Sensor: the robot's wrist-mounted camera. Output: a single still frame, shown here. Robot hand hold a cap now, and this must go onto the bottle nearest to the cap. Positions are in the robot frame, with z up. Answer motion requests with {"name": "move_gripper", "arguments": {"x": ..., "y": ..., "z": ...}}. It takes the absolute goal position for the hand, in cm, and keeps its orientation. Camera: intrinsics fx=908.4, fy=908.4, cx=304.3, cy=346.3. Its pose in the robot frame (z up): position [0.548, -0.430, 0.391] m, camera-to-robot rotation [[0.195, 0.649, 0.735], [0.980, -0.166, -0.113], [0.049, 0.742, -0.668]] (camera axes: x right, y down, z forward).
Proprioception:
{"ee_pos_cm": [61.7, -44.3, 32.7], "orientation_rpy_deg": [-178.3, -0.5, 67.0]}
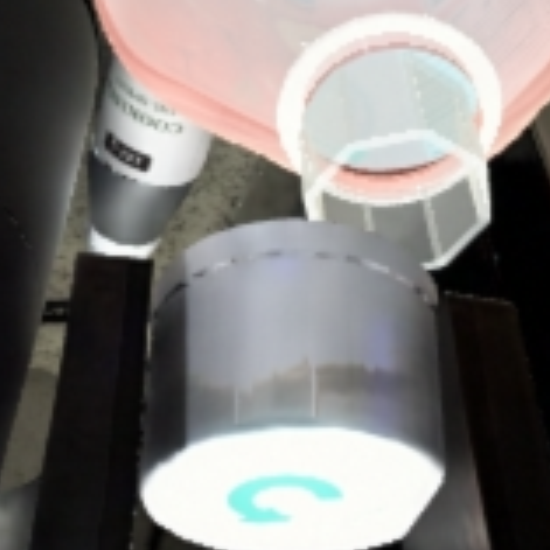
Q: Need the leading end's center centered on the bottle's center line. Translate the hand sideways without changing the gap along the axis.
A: {"name": "move_gripper", "arguments": {"x": 62.4, "y": -43.0, "z": 32.7}}

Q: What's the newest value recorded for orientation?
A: [-178.3, -0.5, 67.0]

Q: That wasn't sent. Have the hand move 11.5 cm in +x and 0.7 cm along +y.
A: {"name": "move_gripper", "arguments": {"x": 73.2, "y": -43.6, "z": 32.7}}
